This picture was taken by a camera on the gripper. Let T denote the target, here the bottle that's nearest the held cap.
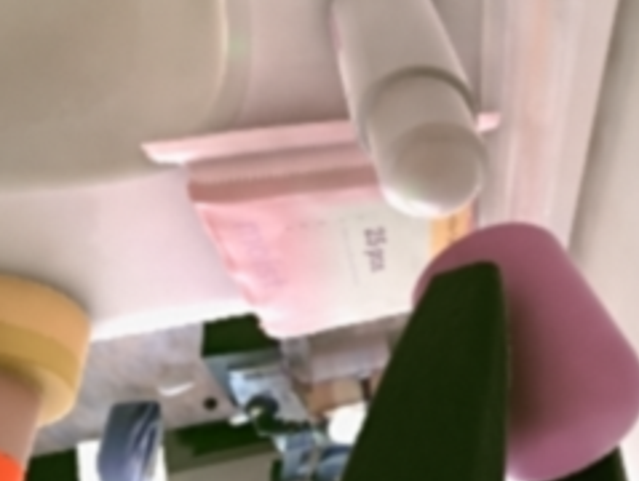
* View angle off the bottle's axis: 40°
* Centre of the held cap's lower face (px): x=490, y=288
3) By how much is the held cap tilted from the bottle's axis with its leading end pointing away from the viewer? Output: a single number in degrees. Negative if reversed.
1
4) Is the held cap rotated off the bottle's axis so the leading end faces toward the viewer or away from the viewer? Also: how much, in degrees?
Away, 1°
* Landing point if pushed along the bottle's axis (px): x=458, y=199
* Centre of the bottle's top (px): x=444, y=199
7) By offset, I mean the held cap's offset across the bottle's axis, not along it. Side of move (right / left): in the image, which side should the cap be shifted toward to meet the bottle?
Left
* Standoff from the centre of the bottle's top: 31 mm
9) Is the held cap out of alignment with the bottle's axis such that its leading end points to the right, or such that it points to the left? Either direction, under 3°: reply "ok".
Left
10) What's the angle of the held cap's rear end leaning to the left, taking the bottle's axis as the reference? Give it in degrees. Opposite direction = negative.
-6
